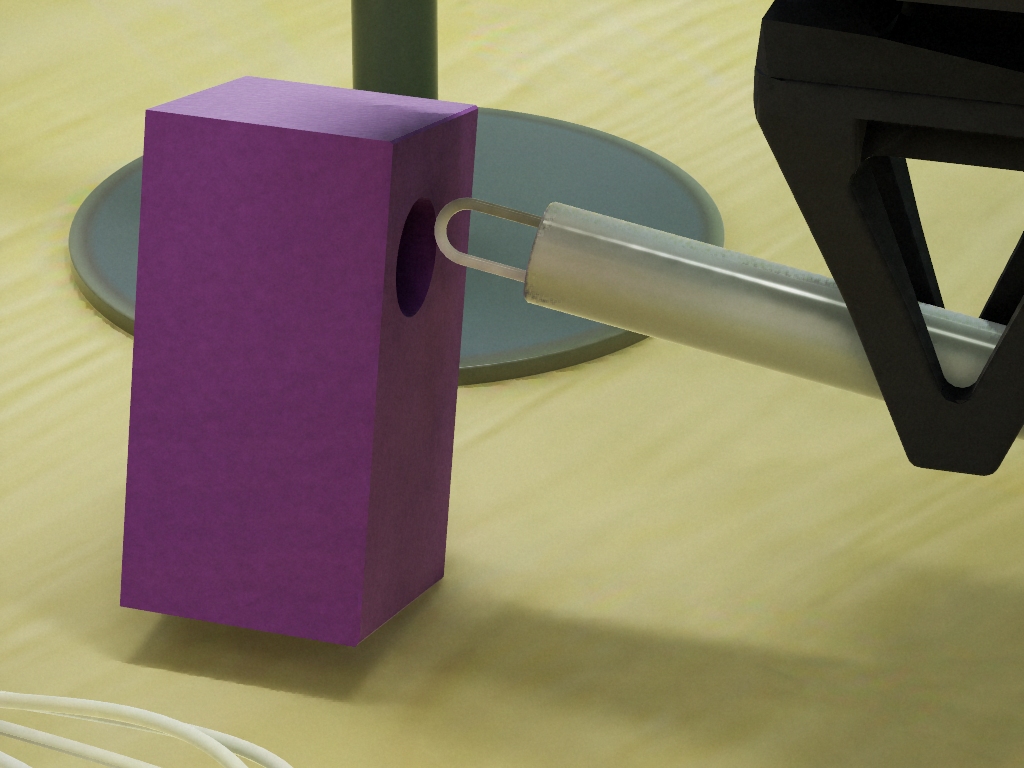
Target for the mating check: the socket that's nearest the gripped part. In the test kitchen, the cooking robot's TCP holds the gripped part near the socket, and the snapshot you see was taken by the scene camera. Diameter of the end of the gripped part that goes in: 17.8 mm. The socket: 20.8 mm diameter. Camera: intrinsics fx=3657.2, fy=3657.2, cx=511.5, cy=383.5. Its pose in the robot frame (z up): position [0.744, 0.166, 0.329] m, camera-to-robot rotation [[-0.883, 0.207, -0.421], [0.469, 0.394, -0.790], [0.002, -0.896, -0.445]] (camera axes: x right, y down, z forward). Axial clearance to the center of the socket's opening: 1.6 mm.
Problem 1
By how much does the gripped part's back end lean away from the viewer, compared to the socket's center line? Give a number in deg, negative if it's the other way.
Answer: 8
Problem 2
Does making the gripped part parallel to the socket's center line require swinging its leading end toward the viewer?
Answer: No
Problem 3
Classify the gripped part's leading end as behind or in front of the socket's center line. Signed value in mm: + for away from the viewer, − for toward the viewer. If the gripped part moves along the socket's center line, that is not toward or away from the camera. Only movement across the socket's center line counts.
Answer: 2.7
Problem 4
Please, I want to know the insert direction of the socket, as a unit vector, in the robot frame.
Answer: [0.69, -0.72, 0.00]
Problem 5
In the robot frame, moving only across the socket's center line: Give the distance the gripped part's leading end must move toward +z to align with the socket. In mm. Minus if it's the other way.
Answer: -4.5
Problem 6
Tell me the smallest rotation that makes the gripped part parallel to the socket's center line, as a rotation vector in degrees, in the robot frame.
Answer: [7, 7, -4]
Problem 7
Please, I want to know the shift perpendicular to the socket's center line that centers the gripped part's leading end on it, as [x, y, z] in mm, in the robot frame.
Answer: [3.7, 3.5, -4.5]
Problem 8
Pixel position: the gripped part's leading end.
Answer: (435, 222)
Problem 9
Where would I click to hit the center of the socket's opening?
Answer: (416, 257)
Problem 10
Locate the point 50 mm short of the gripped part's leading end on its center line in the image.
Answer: (715, 299)
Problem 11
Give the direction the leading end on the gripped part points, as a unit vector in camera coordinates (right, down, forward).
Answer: [-0.95, -0.27, 0.14]
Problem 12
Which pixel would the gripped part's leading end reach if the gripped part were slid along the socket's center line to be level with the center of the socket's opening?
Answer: (426, 221)
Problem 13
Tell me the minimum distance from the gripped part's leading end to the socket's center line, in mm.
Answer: 6.8 mm
